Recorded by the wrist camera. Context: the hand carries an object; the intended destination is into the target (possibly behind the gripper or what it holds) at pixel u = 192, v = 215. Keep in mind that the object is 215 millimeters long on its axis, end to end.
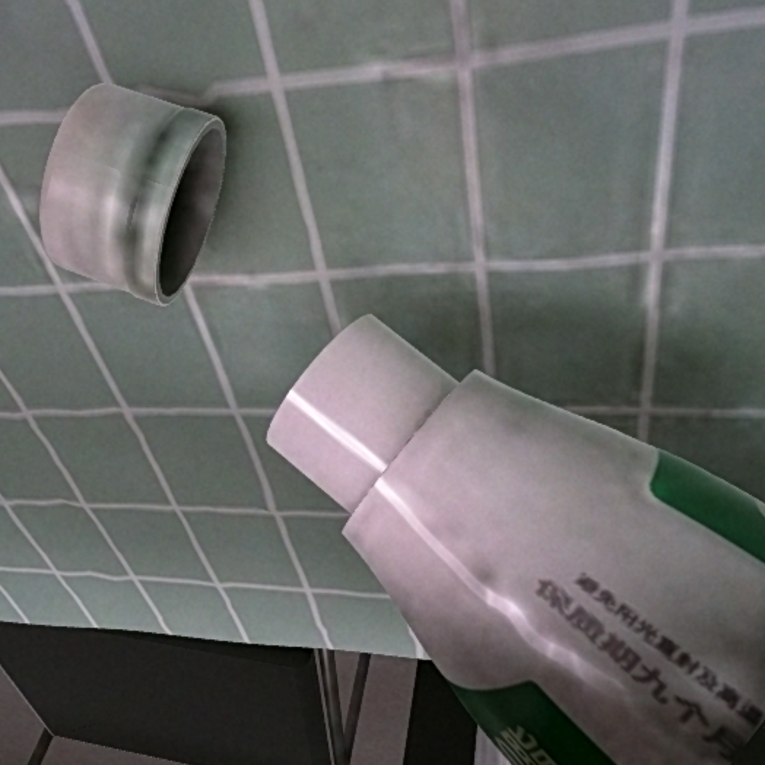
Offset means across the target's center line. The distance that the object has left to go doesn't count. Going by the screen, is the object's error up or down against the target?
The error is down on the screen.
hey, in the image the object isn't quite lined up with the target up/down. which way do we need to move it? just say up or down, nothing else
up
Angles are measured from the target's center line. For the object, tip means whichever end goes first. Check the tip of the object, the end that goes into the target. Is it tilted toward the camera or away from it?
Away from it
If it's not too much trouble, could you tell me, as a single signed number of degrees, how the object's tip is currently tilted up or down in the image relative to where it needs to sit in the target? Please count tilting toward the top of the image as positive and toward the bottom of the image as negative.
+19°
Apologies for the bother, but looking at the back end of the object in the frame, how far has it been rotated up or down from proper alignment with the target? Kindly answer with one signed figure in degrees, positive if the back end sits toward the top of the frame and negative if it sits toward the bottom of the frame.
-19°
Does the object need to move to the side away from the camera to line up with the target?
Yes
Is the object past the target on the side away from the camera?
No
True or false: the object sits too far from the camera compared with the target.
False
